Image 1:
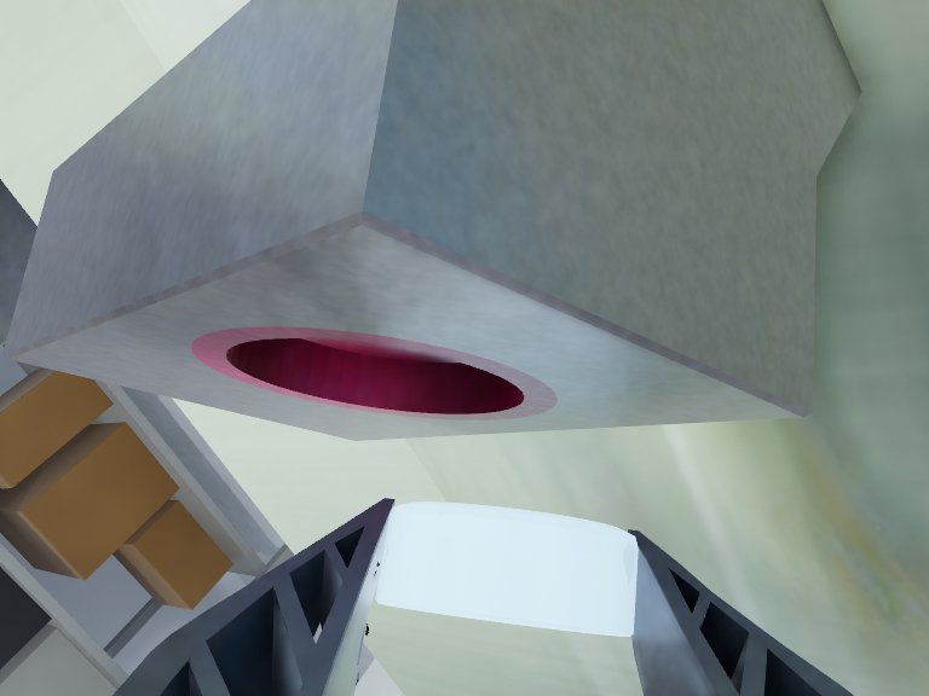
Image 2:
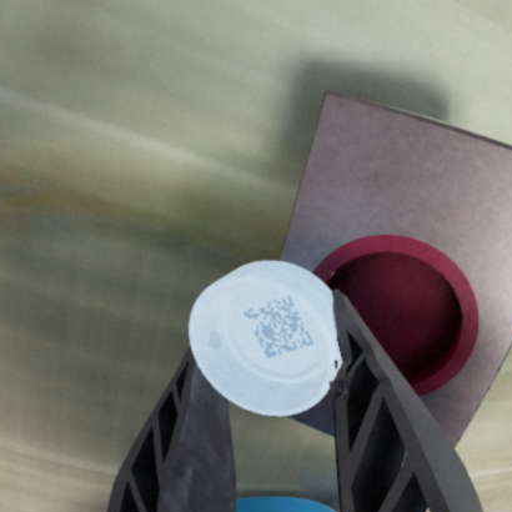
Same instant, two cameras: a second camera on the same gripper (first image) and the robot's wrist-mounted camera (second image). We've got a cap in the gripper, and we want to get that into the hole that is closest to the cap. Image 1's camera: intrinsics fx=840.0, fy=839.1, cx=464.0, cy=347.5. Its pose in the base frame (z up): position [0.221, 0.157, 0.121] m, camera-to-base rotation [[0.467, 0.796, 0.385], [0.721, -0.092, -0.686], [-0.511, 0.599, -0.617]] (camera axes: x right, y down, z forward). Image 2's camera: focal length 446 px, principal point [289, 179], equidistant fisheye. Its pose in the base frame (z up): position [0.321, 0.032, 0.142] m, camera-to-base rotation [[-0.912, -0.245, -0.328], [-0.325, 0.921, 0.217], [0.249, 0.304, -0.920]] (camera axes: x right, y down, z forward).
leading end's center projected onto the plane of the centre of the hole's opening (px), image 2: [300, 305]
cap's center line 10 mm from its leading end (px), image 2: [261, 345]
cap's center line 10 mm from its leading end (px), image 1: [504, 598]
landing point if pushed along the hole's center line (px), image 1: [524, 417]
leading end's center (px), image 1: [513, 519]

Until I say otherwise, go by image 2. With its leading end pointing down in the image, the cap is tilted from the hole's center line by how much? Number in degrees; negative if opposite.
-1

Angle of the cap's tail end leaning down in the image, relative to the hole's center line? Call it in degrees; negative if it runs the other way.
+1
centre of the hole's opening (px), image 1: [376, 381]

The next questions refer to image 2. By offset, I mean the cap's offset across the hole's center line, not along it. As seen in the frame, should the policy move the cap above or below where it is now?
Below

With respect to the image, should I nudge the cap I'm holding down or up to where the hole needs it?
down

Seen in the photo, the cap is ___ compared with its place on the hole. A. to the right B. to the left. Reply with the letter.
B

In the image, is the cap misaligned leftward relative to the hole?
Yes
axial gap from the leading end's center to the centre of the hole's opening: 13.6 mm

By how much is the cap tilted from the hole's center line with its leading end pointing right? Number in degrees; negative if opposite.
-1
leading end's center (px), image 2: [279, 326]
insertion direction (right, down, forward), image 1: [0.12, -0.96, 0.26]
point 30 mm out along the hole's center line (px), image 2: [359, 387]
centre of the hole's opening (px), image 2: [386, 323]

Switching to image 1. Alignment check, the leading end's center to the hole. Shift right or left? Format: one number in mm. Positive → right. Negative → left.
-19.3

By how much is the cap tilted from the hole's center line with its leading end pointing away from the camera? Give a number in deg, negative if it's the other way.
+1

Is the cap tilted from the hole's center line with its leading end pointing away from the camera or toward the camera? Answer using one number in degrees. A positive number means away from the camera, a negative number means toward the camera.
+1
